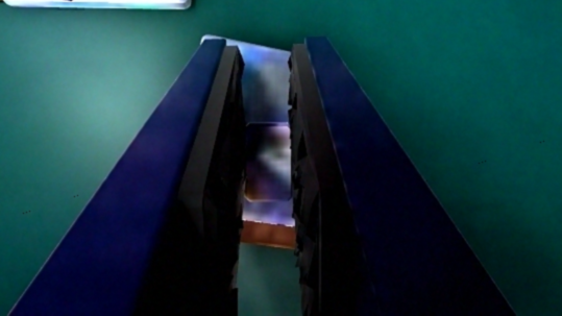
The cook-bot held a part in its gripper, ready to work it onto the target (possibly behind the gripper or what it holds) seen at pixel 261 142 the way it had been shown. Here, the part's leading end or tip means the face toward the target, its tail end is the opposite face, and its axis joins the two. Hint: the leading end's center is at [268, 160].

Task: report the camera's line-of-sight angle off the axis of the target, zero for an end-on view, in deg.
2
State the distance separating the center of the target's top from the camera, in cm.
10.4 cm
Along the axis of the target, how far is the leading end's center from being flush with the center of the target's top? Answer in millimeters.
Unclear when looking along the axis: roughly 3 to 14 mm. A look from the side would settle it.
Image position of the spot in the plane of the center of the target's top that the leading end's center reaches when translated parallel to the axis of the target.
[266, 158]
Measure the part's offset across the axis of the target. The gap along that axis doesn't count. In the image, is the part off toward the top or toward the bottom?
Bottom
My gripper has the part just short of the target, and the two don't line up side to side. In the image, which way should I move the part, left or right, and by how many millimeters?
Left, 0.9 mm
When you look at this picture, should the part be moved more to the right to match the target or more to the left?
left
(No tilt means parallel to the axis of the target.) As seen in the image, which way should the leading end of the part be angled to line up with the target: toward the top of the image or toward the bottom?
bottom
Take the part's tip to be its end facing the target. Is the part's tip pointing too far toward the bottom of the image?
No
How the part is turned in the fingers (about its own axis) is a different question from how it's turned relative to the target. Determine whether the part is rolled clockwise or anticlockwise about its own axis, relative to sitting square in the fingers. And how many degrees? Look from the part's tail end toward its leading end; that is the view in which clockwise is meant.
1° clockwise
